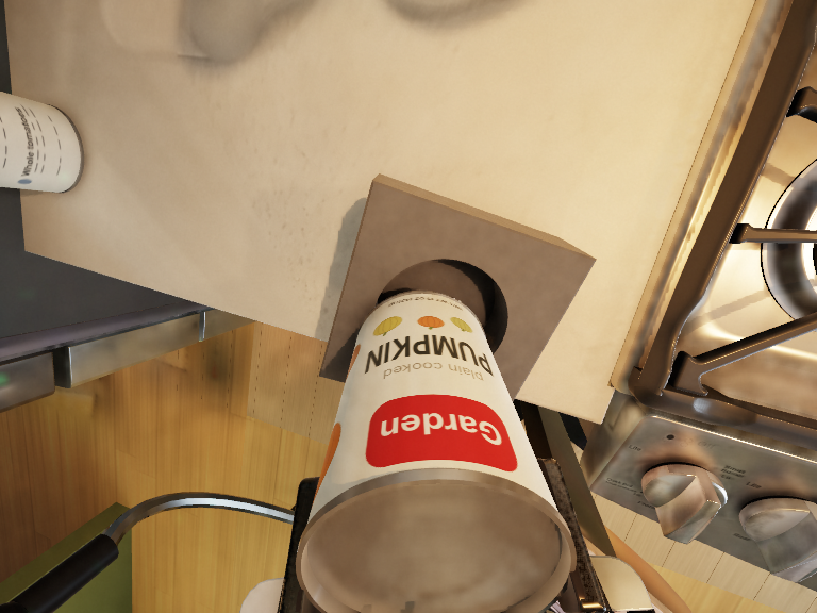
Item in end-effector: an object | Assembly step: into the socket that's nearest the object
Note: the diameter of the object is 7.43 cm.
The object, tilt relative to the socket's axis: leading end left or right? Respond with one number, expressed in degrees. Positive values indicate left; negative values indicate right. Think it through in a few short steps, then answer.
Leading end at [420, 350]
50 mm back along its center line: [424, 411]
If it were straight, that would be at [425, 412]
The difference has a component of 0.4 px left
At about 2.29 px/mm, that's 0.4 / 2.29 = 0.2 mm
Its back end leans asin(0.2 / 50) = 0° that way
So: 0
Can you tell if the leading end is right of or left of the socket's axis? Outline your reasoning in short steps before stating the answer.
Leading end at [420, 350], socket at [440, 324]
Gap along the axis ≈ 2.9 mm
Pushed straight in, it lands at [420, 347]
Its miss has a component of 23.0 px left
Scale that way ≈ 1.76 px/mm
Offset = 23.0 / 1.76 = 13.1 mm
So: left
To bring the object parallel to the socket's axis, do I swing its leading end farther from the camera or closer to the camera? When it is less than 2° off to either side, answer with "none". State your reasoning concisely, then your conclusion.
Leading end at [420, 350]
50 mm back along its center line: [424, 411]
If it were straight, that would be at [425, 412]
The difference has a component of 0.7 px closer to the camera
At about 1.78 px/mm, that's 0.7 / 1.78 = 0.4 mm
Its back end leans asin(0.4 / 50) = 0° that way
So: none
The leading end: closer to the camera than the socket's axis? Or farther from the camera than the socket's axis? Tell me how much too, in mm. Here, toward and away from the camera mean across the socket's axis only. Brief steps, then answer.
Leading end at [420, 350], socket at [440, 324]
Gap along the axis ≈ 2.9 mm
Pushed straight in, it lands at [420, 347]
Its miss has a component of 21.1 px farther from the camera
Scale that way ≈ 1.53 px/mm
Offset = 21.1 / 1.53 = 13.8 mm
So: farther, 13.8 mm
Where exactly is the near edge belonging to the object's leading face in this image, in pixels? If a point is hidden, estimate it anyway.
[411, 290]
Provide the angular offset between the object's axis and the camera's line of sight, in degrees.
32°
